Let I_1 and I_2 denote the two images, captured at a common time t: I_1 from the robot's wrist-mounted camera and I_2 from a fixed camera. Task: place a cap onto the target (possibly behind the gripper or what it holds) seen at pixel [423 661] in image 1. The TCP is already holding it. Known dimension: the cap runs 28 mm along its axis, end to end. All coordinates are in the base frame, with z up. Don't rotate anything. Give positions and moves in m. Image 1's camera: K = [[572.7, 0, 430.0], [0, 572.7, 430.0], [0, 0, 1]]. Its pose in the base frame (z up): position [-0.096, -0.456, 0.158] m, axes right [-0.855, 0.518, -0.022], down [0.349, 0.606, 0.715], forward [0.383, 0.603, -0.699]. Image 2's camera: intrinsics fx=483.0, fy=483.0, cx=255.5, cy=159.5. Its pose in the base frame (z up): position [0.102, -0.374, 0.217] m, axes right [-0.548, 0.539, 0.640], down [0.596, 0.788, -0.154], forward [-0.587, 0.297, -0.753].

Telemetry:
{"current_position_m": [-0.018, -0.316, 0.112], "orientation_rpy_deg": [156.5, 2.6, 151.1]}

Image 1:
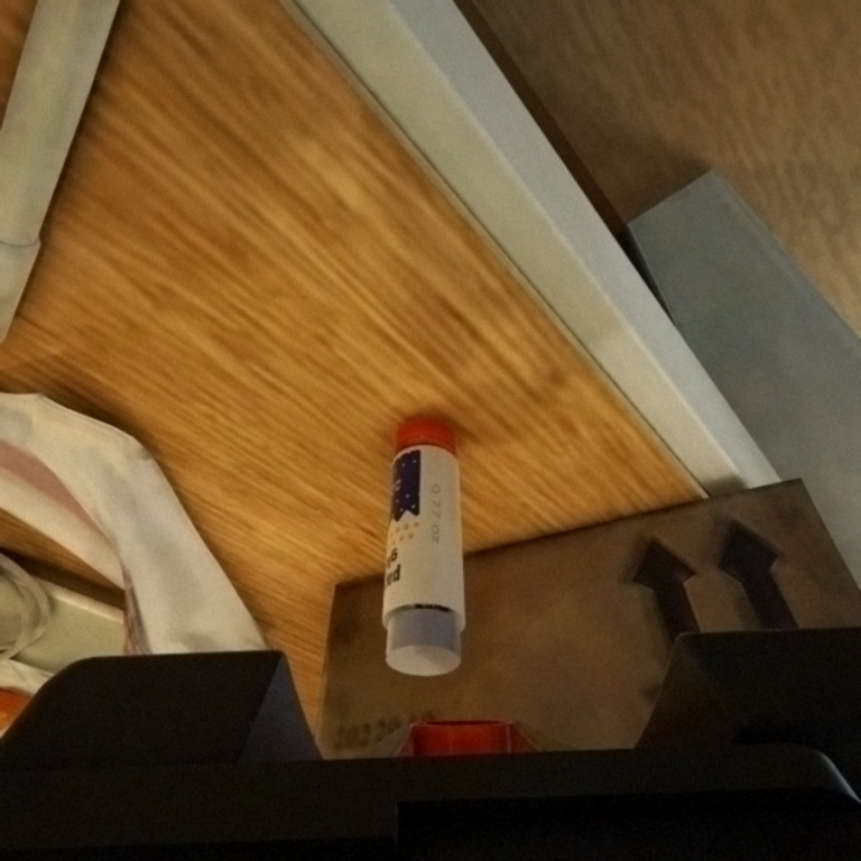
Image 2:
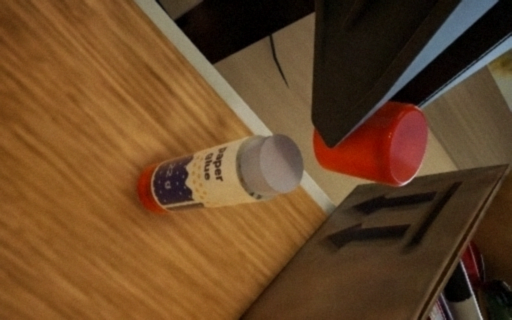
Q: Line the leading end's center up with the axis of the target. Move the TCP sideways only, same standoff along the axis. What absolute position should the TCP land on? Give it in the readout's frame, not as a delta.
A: [-0.005, -0.316, 0.112]
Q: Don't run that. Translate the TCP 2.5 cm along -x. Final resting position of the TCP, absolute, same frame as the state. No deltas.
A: [-0.043, -0.316, 0.112]
